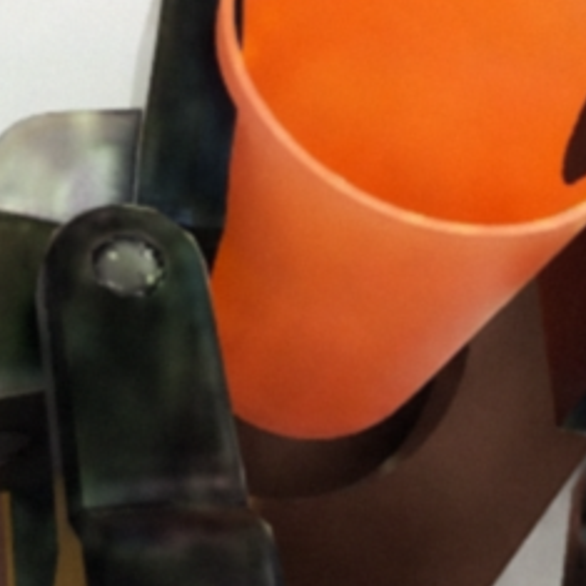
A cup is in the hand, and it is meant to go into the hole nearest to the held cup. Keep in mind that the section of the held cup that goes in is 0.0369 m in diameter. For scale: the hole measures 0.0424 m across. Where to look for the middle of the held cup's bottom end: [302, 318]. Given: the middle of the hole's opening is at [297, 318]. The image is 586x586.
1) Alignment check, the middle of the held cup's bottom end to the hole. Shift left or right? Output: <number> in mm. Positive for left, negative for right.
0.3
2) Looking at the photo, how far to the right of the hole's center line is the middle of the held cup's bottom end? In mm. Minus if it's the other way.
0.3
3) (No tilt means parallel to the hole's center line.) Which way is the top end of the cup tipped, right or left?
It's tipped right.
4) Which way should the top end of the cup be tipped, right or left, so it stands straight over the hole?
It should be tipped left.
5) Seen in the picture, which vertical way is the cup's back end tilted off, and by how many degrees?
Up, 22°
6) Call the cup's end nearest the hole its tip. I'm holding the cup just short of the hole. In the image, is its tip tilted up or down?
Down
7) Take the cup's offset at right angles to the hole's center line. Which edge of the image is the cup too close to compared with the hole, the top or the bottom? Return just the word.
bottom
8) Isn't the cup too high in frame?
No
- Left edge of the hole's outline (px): [118, 317]
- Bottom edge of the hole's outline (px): [295, 504]
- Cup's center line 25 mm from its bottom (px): [363, 200]
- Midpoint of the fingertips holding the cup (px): [393, 18]
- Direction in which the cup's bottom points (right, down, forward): [-0.27, 0.61, 0.74]
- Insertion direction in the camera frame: [-0.07, 0.29, 0.96]
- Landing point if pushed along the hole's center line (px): [299, 326]
